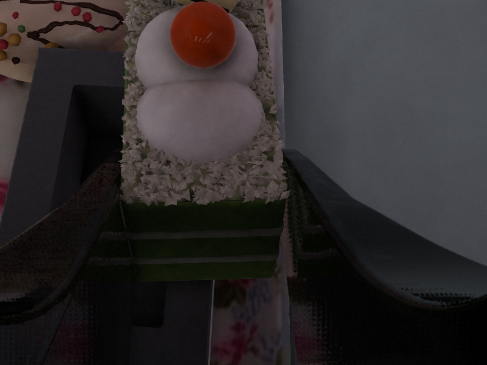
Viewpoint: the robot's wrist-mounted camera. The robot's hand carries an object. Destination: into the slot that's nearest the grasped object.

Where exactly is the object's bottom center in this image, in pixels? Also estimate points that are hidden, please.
(200, 153)

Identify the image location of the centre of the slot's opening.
(113, 194)

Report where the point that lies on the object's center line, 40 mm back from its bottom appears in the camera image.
(198, 33)

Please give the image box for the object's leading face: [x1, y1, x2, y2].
[136, 48, 274, 284]

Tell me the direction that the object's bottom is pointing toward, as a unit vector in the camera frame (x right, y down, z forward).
[0.00, 0.57, 0.82]

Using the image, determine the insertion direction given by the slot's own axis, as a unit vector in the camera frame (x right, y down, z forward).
[0.00, 0.49, 0.87]

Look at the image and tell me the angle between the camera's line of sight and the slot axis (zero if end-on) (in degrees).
25.8 degrees

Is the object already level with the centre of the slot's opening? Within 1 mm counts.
No

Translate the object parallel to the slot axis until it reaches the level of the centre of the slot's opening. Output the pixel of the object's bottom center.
(201, 192)

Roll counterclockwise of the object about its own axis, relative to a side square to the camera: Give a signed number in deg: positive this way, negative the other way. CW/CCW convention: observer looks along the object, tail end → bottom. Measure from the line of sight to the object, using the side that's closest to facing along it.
1.2

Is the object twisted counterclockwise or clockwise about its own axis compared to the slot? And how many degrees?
Counterclockwise, 5.9 degrees

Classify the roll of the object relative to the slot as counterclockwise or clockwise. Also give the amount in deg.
Counterclockwise, 5.9 degrees

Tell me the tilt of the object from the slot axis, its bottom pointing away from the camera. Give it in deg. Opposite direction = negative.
-5.1

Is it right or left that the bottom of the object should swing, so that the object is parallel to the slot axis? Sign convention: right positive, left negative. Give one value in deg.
0.9

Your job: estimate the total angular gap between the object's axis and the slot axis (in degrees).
5.2 degrees
